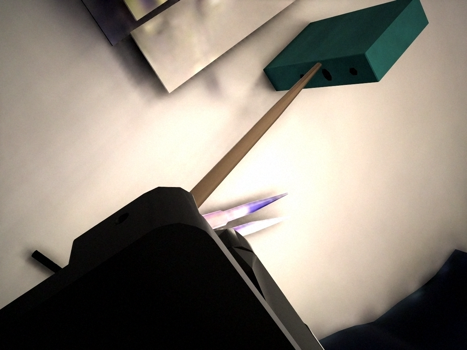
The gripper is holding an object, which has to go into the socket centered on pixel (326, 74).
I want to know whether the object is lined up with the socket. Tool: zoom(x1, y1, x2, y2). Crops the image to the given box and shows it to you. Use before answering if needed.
zoom(270, 10, 370, 110)
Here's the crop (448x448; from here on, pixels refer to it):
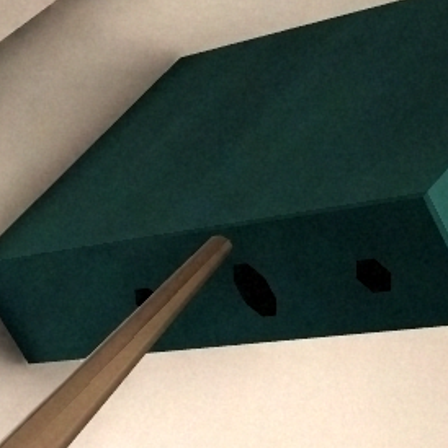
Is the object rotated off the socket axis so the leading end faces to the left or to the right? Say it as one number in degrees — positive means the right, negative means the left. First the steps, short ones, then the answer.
Leading end at (221, 244)
30 mm back along its center line: (50, 428)
If it were straight, that would be at (46, 429)
The difference has a component of 2.7 px to the right
At about 10.2 px/mm, that's 2.7 / 10.2 = 0.3 mm
Its rear end leans asin(0.3 / 30) = 1° that way, so its leading end points to the left
=> -1
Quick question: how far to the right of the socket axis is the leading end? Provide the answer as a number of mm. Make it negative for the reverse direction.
-5.9
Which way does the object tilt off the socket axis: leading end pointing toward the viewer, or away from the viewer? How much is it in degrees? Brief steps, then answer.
Leading end at (221, 244)
30 mm back along its center line: (50, 428)
If it were straight, that would be at (46, 429)
The difference has a component of 3.1 px toward the viewer
At about 5.29 px/mm, that's 3.1 / 5.29 = 0.6 mm
Its rear end leans asin(0.6 / 30) = 1° that way, so its leading end points away from the viewer
=> Away, 1 deg
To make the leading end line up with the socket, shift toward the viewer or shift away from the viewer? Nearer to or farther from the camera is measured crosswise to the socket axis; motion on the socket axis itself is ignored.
Away
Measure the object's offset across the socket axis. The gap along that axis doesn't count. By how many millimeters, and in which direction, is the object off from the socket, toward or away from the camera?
6.3 mm toward the camera
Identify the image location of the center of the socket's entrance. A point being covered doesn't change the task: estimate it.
(254, 290)
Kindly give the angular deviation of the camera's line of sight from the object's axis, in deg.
52 deg
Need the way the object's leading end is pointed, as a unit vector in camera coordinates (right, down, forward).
[0.62, -0.69, 0.37]
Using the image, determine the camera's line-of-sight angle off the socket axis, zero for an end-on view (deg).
53 deg
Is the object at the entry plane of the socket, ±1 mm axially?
No
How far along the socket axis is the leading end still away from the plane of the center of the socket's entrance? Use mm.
3.5 mm
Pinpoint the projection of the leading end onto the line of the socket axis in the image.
(236, 310)
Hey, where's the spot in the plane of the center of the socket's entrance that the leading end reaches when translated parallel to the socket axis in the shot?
(240, 224)
